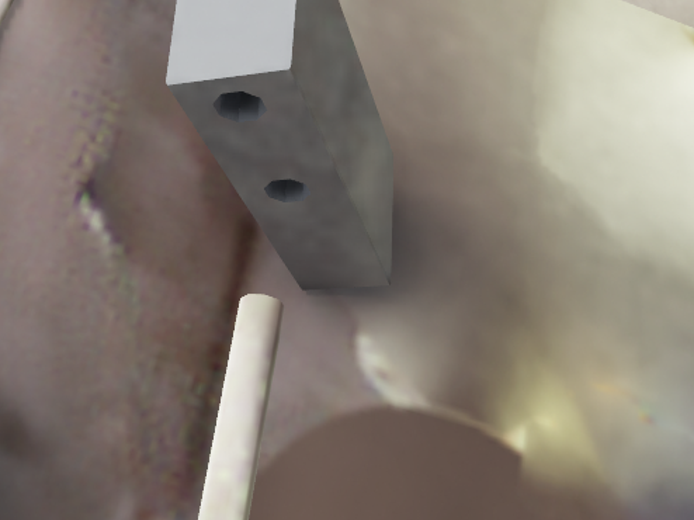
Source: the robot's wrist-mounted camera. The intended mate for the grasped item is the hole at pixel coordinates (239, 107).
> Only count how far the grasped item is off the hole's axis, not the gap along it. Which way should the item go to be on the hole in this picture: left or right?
left
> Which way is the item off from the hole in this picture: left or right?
right
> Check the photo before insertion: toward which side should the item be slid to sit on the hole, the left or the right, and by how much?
The left, 5.3 mm
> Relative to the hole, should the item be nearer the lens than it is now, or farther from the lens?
Farther
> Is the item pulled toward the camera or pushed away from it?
pulled
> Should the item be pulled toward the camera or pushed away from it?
pushed
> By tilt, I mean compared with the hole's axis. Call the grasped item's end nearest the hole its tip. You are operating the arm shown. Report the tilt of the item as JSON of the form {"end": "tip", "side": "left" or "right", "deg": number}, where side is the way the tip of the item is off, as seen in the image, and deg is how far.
{"end": "tip", "side": "right", "deg": 5}
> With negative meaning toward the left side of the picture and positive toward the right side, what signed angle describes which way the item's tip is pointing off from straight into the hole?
+5°
